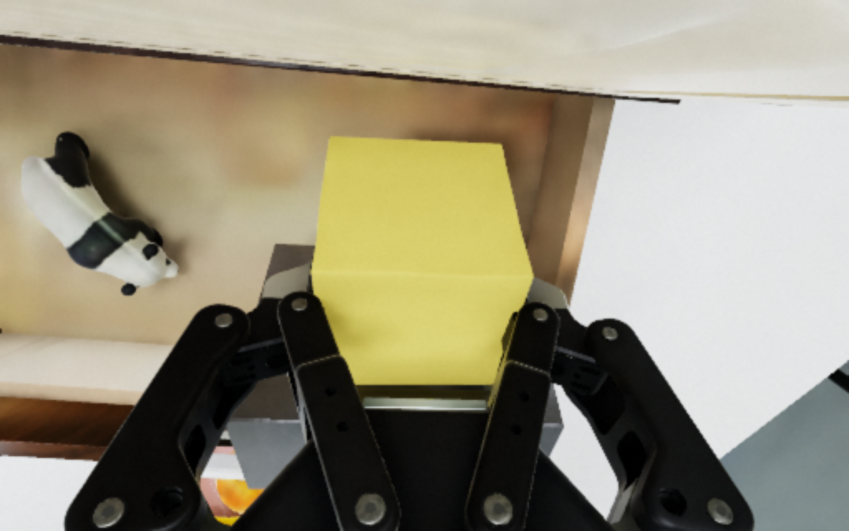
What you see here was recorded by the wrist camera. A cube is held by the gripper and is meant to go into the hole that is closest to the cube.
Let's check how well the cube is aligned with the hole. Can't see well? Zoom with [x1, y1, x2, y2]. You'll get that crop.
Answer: [190, 120, 540, 470]
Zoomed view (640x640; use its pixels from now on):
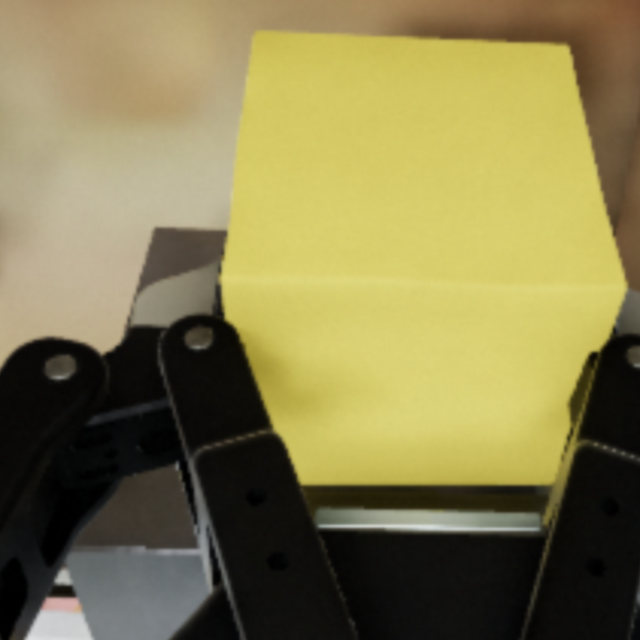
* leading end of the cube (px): (398, 359)
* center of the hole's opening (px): (409, 367)
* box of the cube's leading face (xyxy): [244, 250, 553, 488]
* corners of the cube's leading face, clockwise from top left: (267, 250), (520, 256), (553, 488), (244, 488)
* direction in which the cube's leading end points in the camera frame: [-0.08, 0.66, 0.74]
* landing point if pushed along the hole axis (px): (397, 368)

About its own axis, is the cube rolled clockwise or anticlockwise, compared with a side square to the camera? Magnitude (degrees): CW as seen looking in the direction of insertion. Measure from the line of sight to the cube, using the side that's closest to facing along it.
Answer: anticlockwise, 6 deg

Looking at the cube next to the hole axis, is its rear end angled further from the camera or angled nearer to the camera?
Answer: nearer

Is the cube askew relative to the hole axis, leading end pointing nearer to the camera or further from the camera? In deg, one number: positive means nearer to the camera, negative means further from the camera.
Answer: -5

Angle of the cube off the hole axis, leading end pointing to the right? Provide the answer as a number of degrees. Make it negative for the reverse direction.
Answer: -1

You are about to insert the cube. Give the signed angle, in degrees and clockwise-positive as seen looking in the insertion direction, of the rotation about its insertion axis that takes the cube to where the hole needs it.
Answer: +2°

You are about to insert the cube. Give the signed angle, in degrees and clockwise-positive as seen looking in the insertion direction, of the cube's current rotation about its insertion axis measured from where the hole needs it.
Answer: -2°
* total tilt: 5 deg
